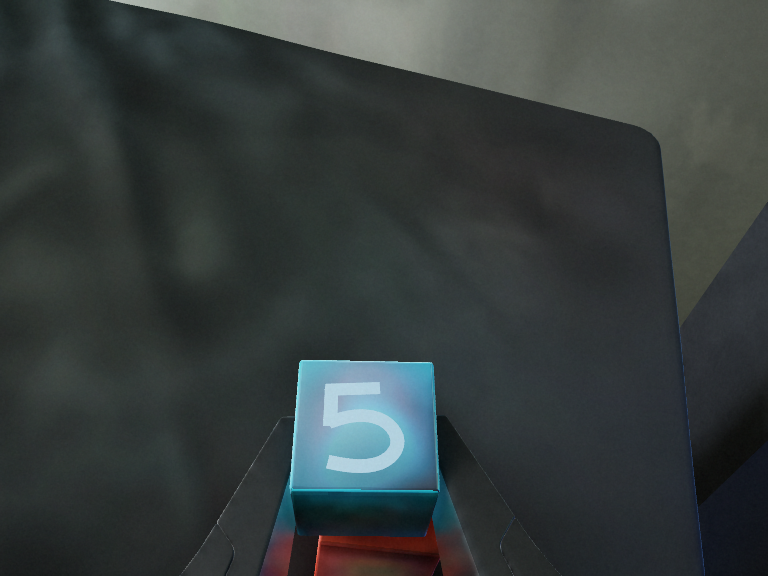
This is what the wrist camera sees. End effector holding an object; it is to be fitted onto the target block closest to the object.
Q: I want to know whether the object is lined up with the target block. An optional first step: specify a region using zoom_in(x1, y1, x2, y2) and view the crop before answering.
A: zoom_in(180, 246, 510, 576)
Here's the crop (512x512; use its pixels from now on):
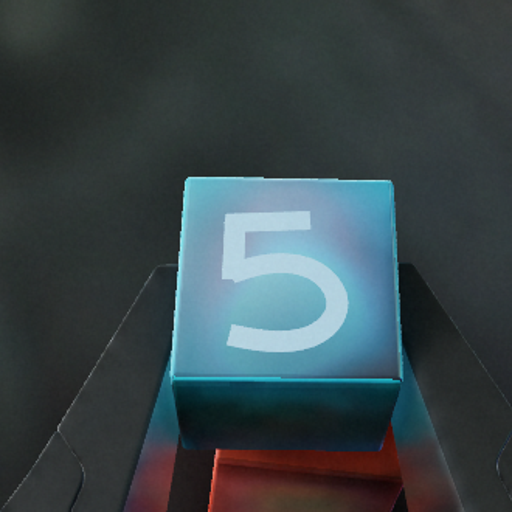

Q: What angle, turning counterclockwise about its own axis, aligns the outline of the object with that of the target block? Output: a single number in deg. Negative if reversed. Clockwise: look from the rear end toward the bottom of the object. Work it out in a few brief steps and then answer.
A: Across its bottom, its midline runs from [188, 353] to [378, 356]
Matched to the target block, that would run from [189, 346] to [378, 363]
So it's rolled about 4° counterclockwise
So: -4

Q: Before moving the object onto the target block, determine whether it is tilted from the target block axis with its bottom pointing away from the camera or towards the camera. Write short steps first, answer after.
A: Bottom at [283, 355]
20 mm back along its center line: [286, 302]
If it were straight, that would be at [297, 290]
The difference has a component of 14.1 px towards the camera
At about 6.16 px/mm, that's 14.1 / 6.16 = 2.3 mm
Its rear end leans asin(2.3 / 20) = 7° that way, so its bottom points away from the camera
So: away

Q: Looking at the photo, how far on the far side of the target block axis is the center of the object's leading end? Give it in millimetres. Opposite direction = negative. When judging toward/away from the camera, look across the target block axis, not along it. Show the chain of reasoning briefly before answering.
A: Bottom at [283, 355], target block at [317, 381]
Gap along the axis ≈ 8.6 mm
Pushed straight on, it lands at [278, 379]
Its miss has a component of 7.9 px towards the camera
Scale that way ≈ 5.7 px/mm
Offset = 7.9 / 5.7 = 1.4 mm
So: -1.4

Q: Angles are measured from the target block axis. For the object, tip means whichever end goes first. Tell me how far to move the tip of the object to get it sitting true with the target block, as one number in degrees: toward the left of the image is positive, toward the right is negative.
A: 3°

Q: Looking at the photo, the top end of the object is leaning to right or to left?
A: left

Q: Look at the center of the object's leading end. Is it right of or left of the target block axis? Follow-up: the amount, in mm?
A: 6.2 mm left

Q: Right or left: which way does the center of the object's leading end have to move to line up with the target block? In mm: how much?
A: 6.2 mm right

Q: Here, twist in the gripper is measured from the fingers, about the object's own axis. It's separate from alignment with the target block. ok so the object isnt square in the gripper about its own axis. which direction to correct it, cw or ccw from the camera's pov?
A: ccw

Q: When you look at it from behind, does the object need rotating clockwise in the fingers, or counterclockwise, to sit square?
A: counterclockwise
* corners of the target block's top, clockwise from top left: [235, 289], [409, 310], [407, 483], [213, 461]
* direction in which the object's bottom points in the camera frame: [-0.05, 0.59, 0.81]
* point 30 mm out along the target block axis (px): [342, 287]
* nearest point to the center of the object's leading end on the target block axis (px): [323, 357]
